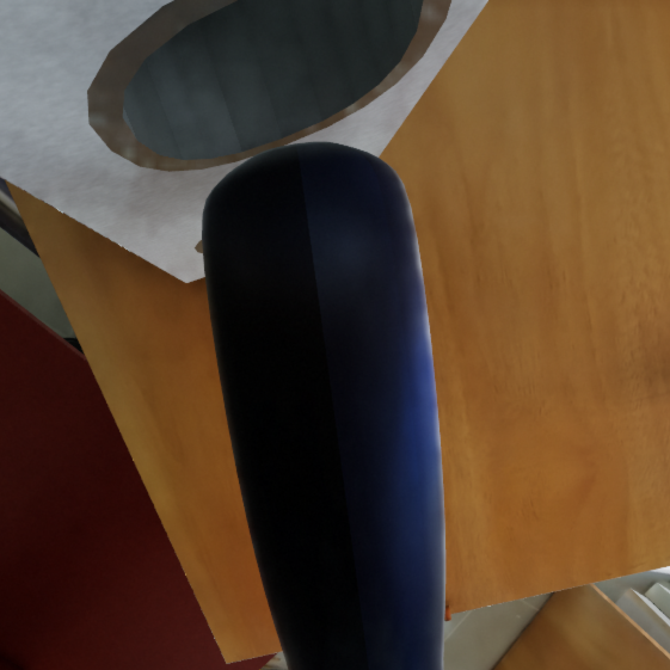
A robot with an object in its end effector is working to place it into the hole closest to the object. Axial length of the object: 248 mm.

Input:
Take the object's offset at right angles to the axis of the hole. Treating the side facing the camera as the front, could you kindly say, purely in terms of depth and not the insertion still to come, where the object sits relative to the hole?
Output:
Behind it
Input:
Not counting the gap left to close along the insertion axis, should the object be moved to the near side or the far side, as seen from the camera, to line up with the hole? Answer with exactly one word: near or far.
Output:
near
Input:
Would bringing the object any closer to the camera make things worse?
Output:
No
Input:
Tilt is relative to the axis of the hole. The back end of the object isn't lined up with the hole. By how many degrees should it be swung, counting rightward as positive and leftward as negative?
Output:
+10°
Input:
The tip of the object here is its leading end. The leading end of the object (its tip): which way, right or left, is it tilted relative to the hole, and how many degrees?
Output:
Right, 10°
